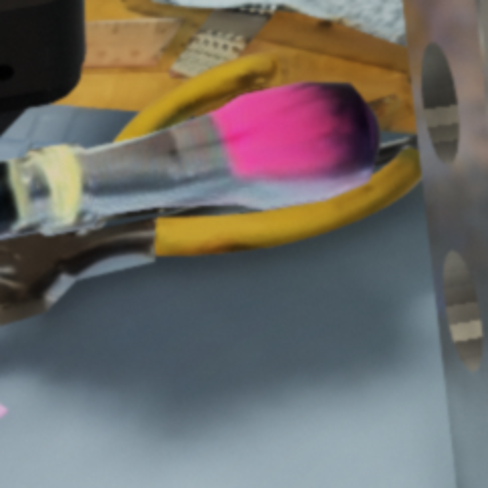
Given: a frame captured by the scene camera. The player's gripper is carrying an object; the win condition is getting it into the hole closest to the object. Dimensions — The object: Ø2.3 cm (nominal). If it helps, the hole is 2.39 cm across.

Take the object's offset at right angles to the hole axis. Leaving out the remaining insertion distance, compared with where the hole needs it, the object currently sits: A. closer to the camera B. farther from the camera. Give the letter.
B
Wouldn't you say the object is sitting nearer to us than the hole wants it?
No
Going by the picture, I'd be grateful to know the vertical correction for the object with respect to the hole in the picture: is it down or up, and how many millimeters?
Up, 3.1 mm
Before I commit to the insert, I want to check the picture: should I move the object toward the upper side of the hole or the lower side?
Move it toward the upper side in the picture.
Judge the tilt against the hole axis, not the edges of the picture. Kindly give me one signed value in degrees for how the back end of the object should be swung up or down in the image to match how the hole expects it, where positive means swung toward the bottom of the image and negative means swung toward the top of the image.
-2°
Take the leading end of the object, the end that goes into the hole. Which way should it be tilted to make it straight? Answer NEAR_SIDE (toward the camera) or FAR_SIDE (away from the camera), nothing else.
NEAR_SIDE
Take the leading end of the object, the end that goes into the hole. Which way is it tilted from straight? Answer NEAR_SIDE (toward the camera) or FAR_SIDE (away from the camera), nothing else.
FAR_SIDE
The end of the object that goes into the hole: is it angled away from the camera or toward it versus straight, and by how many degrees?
Away from the camera, 3°
